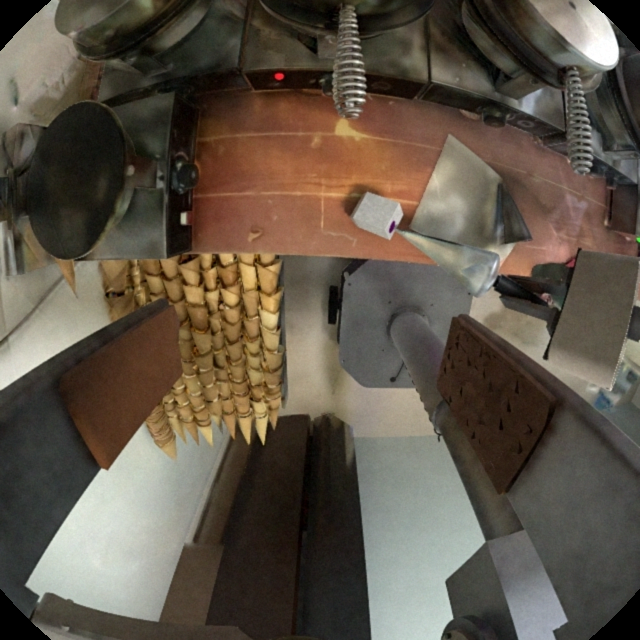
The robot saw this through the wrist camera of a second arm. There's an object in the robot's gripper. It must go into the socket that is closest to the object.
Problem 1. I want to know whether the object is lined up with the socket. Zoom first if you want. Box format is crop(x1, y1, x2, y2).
crop(350, 180, 450, 280)
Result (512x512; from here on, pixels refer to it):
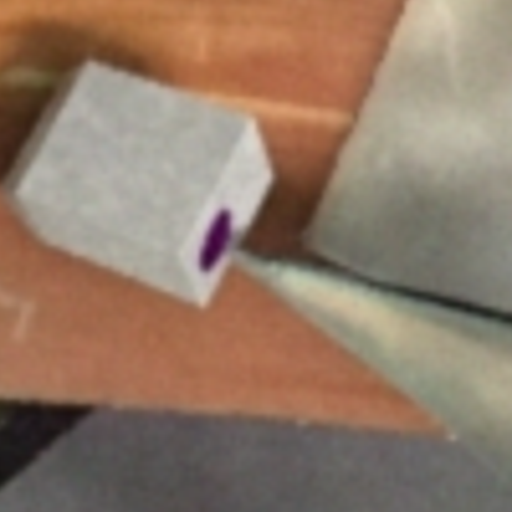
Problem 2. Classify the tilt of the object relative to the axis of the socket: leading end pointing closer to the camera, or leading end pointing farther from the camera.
Closer
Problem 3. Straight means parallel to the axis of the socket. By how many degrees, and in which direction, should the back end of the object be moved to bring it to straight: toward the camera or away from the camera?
4.8°, toward the camera
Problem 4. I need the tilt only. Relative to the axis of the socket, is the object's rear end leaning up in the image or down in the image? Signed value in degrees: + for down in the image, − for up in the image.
2.0
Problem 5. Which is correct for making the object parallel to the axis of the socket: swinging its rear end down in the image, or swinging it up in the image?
Up
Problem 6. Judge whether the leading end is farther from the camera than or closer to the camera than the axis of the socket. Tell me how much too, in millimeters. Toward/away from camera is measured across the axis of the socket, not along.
Unclear from this view: probably between 4 mm closer and 14 mm farther. I'd look again from closer, or from another side.
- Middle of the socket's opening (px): (215,240)
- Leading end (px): (229,252)
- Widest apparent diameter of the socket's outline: 62 px
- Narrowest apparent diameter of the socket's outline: 21 px
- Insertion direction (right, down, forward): [-0.79, -0.47, 0.41]
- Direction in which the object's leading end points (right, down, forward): [-0.82, -0.48, 0.32]
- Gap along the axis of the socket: 4 mm
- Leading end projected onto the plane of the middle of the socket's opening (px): (216,246)
